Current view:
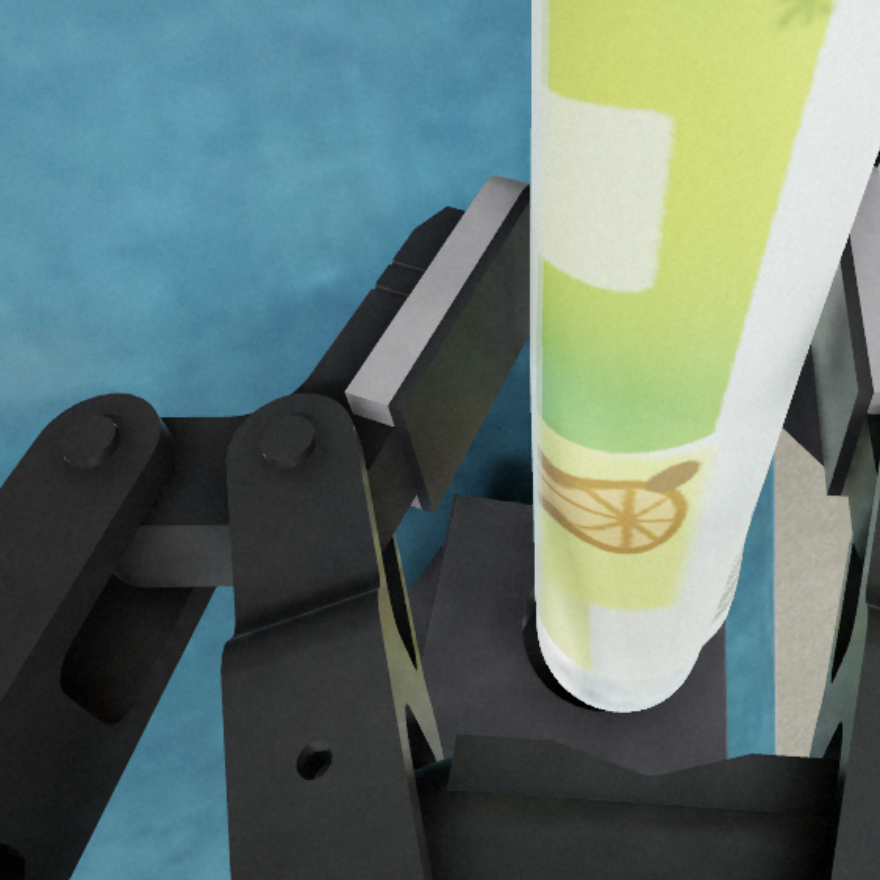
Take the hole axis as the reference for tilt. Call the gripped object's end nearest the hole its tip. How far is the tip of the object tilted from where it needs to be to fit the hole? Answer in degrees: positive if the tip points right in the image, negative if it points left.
+4.0°
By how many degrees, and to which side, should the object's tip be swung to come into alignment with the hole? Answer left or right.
4.0 degrees, left
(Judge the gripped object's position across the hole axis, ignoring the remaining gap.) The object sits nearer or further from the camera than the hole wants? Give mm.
Nearer, 6.5 mm.
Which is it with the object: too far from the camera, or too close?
Too close to the camera, 6.5 mm.
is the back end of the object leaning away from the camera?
no
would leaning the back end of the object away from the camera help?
yes
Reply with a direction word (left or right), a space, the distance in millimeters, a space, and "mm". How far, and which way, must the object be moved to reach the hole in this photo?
left 3.9 mm
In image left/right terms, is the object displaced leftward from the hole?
No
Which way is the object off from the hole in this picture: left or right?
right
